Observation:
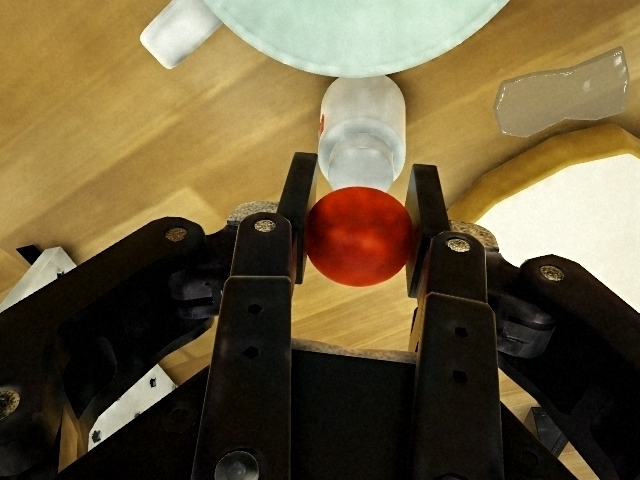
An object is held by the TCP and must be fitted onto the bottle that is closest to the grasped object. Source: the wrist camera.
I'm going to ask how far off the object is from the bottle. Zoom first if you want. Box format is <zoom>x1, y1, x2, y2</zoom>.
<zoom>260, 120, 470, 330</zoom>
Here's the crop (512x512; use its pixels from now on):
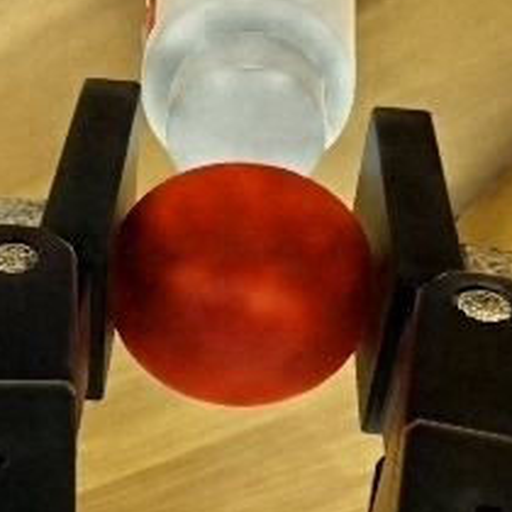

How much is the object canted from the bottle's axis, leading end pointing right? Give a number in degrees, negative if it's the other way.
+1

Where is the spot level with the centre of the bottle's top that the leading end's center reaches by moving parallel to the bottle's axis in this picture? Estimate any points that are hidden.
(245, 122)

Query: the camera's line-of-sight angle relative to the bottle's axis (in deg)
33°

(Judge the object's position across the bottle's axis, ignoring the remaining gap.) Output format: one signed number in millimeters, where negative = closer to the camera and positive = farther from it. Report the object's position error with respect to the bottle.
-2.6

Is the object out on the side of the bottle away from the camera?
No

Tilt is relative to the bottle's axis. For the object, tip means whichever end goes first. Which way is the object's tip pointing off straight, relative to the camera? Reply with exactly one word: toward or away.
away

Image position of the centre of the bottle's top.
(244, 139)

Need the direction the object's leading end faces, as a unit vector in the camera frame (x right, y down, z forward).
[0.10, -0.61, 0.79]

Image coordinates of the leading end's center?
(240, 271)

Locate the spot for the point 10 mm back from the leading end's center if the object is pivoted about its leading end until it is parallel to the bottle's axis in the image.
(238, 330)

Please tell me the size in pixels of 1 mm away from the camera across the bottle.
6.2

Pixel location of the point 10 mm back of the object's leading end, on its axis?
(237, 327)
